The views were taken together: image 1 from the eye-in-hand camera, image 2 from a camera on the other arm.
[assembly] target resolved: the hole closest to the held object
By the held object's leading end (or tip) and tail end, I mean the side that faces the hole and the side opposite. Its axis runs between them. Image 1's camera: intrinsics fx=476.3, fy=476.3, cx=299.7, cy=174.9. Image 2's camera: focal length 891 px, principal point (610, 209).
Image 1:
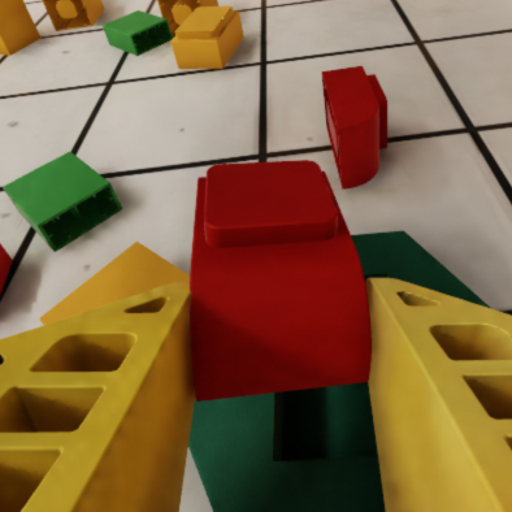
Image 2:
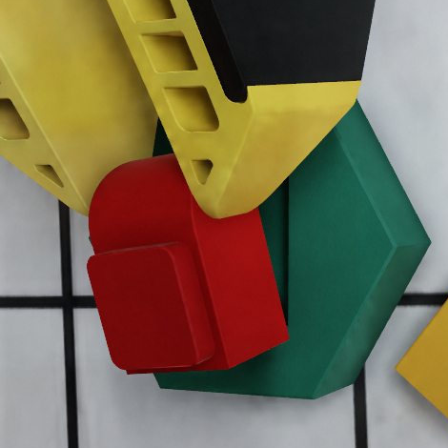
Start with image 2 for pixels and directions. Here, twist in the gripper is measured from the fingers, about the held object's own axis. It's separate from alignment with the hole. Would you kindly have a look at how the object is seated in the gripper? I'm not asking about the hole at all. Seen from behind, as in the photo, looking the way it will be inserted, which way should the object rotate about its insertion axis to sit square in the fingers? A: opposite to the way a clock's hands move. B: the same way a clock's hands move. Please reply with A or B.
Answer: B
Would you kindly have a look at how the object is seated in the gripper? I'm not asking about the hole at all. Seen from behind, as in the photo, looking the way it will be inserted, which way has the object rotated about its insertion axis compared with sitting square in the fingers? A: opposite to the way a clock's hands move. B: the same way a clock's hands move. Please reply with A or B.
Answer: A
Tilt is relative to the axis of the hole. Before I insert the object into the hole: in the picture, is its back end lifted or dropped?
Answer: Dropped
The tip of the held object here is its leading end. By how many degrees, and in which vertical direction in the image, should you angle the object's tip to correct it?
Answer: 10° down
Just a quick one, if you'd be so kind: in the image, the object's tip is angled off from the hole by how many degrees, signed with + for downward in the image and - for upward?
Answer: -10°
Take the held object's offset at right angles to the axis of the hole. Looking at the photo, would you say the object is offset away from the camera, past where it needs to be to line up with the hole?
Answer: No
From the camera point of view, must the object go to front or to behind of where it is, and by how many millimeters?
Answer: To behind, 13 mm
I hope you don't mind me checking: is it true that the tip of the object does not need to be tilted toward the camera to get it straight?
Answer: Yes
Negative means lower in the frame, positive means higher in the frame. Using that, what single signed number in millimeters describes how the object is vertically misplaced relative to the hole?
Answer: -1 mm
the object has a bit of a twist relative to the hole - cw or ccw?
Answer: ccw
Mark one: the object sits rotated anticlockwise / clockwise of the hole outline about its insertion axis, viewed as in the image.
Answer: anticlockwise
